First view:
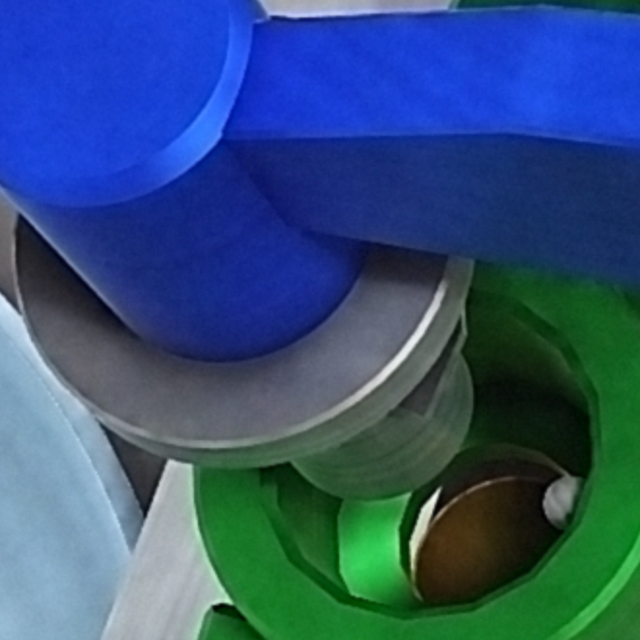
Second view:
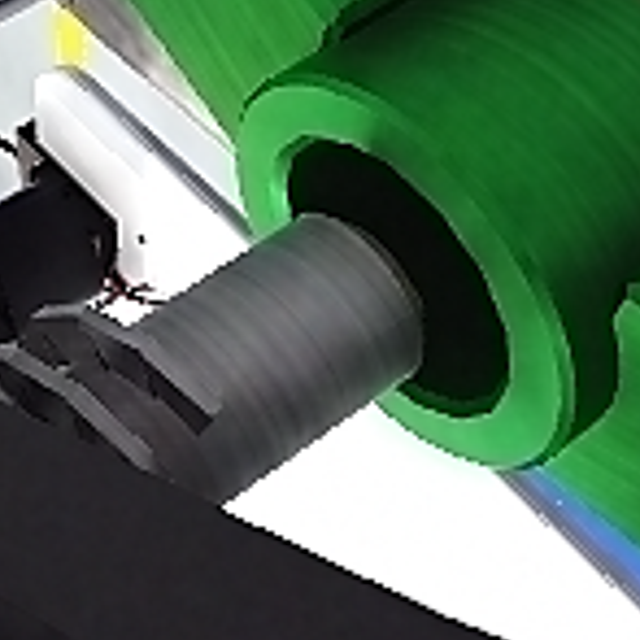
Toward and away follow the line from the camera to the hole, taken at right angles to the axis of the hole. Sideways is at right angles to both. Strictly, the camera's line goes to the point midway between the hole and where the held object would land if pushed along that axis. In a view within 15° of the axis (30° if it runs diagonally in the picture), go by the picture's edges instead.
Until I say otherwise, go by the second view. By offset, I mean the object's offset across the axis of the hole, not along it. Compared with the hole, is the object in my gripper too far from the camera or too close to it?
It's too close to the camera.
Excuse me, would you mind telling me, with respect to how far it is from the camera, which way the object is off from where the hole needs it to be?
Too near the camera
